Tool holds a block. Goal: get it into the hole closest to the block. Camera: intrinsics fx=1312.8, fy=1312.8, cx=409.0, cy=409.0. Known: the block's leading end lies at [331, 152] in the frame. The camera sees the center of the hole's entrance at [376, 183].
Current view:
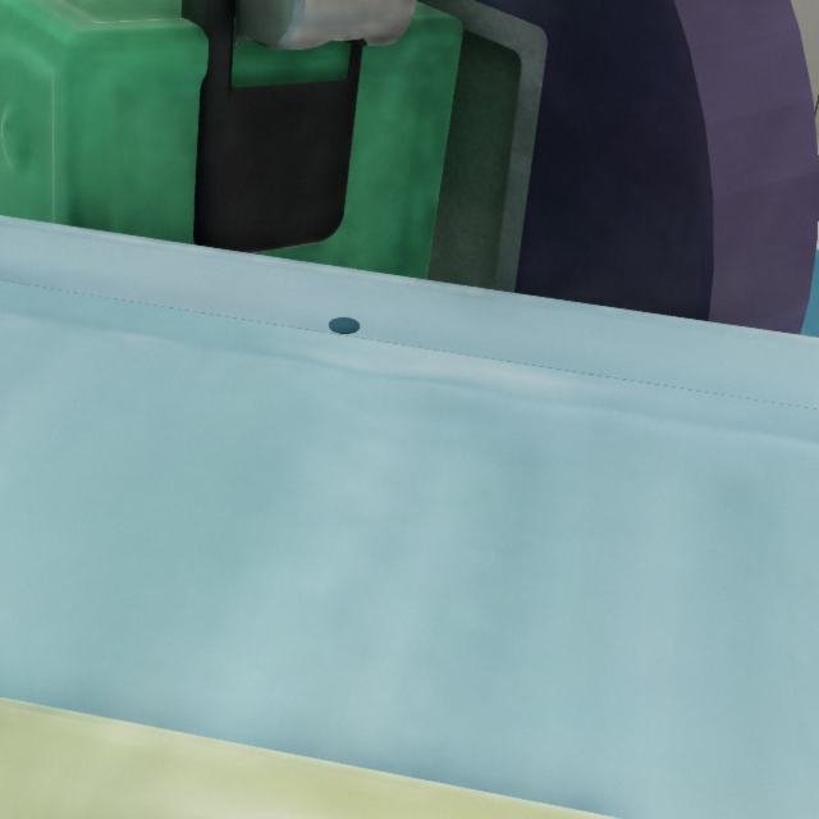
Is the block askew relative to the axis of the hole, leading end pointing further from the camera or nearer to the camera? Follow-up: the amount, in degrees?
further, 1 degree
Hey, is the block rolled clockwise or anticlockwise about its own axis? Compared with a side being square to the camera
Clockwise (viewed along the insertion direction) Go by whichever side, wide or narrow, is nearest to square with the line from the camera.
clockwise
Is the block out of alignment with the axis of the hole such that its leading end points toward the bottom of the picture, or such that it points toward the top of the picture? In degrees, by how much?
down, 4 degrees
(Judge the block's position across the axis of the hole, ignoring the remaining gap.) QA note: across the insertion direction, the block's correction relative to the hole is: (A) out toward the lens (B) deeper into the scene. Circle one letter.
A
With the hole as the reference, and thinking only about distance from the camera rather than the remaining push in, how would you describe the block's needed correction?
Closer to the camera
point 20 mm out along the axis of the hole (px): [264, 208]
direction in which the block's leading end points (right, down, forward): [0.79, -0.21, 0.57]
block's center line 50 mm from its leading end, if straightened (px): [16, 215]
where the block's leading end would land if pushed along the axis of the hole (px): [356, 147]
